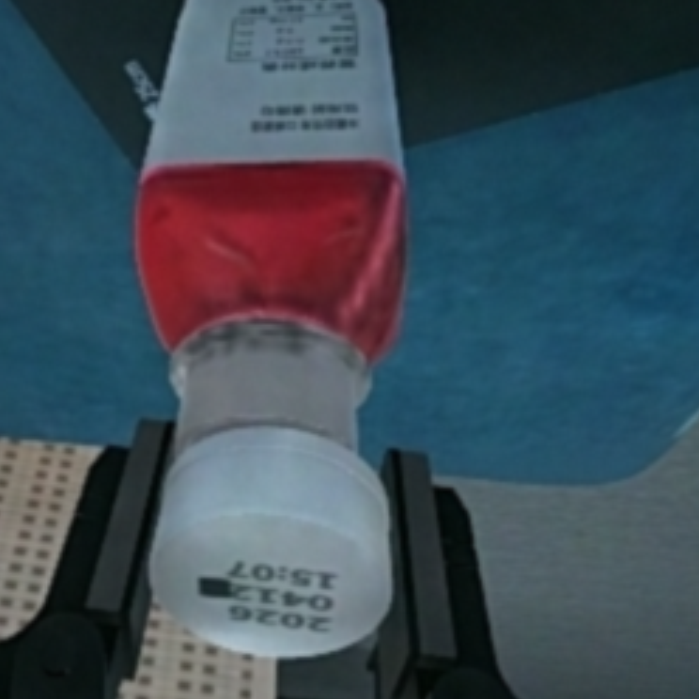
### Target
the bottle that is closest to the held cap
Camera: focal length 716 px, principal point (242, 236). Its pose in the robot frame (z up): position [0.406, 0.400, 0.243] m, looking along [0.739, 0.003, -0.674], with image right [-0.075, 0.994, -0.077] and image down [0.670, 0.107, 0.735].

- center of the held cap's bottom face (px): (274, 504)
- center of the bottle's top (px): (265, 461)
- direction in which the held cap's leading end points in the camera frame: [0.10, -0.53, 0.84]
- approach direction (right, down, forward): [0.08, -0.73, 0.67]
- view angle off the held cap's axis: 53°
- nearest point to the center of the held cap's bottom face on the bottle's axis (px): (262, 498)
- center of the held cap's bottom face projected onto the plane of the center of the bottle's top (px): (276, 468)
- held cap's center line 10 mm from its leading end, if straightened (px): (271, 562)
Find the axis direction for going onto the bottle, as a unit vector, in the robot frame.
[0.00, 0.00, -1.00]
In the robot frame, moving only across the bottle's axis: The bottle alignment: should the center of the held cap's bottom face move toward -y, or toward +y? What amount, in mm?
2 mm -y
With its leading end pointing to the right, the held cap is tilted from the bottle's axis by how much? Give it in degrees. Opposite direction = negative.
+1
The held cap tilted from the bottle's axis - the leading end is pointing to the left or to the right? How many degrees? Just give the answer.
1° right
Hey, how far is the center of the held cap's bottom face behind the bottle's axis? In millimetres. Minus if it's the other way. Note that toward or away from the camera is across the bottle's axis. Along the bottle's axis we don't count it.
+3
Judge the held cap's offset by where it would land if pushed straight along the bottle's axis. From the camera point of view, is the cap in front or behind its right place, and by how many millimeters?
Behind, 3 mm
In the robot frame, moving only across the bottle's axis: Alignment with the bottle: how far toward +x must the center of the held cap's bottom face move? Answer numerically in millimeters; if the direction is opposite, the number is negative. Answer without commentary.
-2
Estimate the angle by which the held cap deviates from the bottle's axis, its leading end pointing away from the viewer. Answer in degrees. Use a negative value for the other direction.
+15
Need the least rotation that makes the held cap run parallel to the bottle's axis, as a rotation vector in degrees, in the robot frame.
[-3, 15, 0]
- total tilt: 15°
